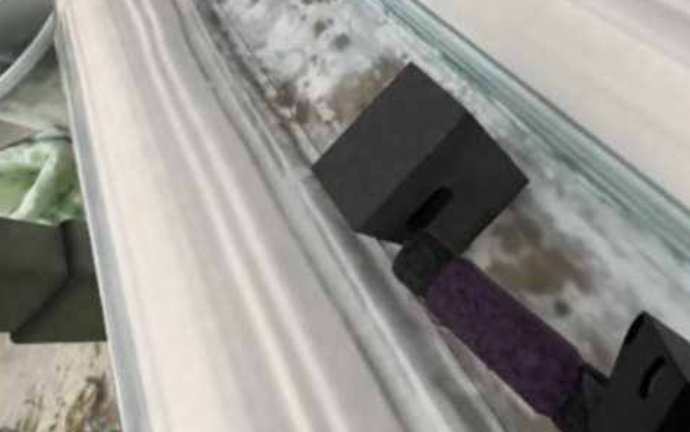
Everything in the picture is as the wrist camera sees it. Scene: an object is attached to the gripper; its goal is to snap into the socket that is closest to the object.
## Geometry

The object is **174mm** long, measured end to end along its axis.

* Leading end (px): [404, 246]
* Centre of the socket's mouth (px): [429, 210]
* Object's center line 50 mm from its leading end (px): [534, 360]
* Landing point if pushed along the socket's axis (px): [397, 235]
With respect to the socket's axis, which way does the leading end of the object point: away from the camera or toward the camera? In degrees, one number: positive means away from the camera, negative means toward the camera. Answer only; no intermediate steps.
-8
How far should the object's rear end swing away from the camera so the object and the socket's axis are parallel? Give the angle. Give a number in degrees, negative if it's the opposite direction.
-8
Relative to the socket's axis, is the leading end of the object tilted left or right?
Left
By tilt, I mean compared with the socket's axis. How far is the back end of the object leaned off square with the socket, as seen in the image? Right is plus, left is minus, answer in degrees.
10°
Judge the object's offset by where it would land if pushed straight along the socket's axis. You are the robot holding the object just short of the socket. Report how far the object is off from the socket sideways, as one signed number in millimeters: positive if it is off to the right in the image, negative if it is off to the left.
-14.0 mm
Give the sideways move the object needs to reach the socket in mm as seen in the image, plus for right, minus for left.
+14.0 mm
